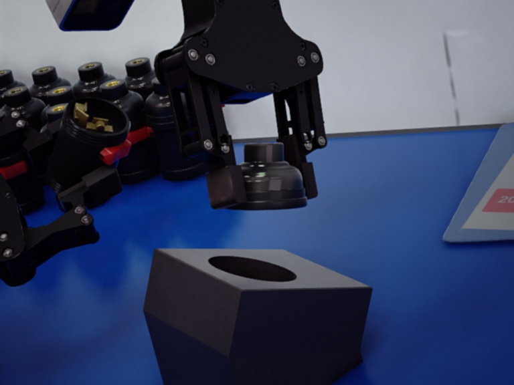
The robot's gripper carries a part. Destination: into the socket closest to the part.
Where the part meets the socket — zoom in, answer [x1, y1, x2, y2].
[140, 80, 360, 300]
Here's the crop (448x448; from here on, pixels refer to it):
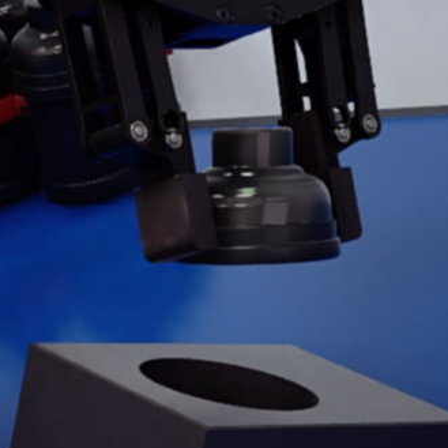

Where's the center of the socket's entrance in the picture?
(229, 383)

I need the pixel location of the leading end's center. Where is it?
(254, 258)

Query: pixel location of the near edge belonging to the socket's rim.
(225, 404)

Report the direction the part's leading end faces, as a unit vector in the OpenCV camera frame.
[0.02, 1.00, 0.06]

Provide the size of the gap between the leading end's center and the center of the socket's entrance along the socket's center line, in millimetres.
31.2 mm

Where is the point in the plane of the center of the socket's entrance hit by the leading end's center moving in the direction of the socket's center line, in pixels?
(230, 383)

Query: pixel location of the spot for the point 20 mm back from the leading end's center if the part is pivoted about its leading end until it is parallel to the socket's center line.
(270, 177)

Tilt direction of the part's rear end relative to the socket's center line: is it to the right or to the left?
left

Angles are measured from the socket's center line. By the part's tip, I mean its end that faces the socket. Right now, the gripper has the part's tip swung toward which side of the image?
Right

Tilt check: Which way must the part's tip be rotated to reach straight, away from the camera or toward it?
The tip must be rotated 6° away from the camera.
